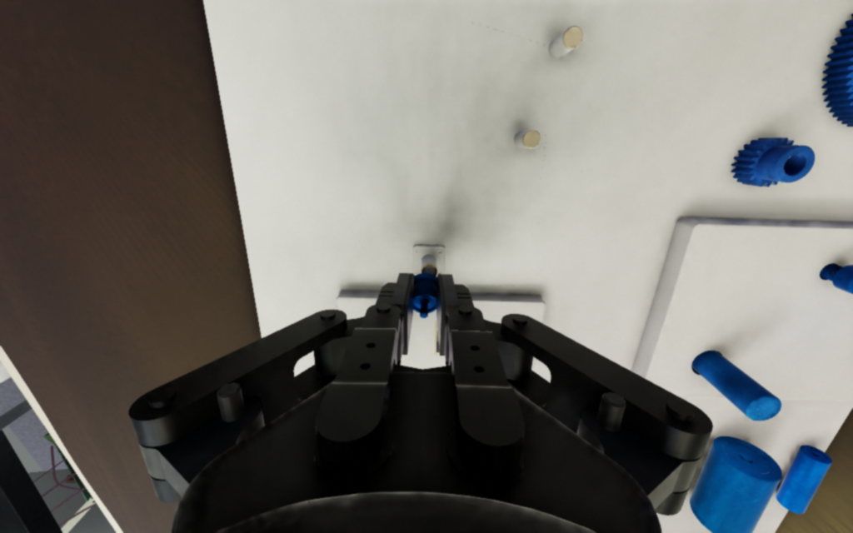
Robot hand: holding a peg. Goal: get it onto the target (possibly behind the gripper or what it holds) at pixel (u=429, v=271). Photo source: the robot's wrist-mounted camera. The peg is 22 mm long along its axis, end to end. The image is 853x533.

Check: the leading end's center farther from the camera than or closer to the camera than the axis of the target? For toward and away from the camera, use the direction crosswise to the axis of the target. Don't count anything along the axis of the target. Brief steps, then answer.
Leading end at (425, 282), target at (429, 271)
Gap along the axis ≈ 3.3 mm
Pushed straight on, it lands at (425, 279)
Its miss has a component of 8.0 px farther from the camera
Scale that way ≈ 1.81 px/mm
Offset = 8.0 / 1.81 = 4.4 mm
=> farther
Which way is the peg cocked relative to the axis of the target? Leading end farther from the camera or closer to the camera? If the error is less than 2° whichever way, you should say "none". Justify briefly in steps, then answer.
If it were straight, the peg would be seen about 24° from end-on
It's seen about 44° from end-on
Its tail end leans 44 - 24 = 20° farther from the camera, so its leading end points closer to the camera
=> closer
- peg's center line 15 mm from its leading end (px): (424, 304)
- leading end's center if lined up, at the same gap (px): (429, 274)
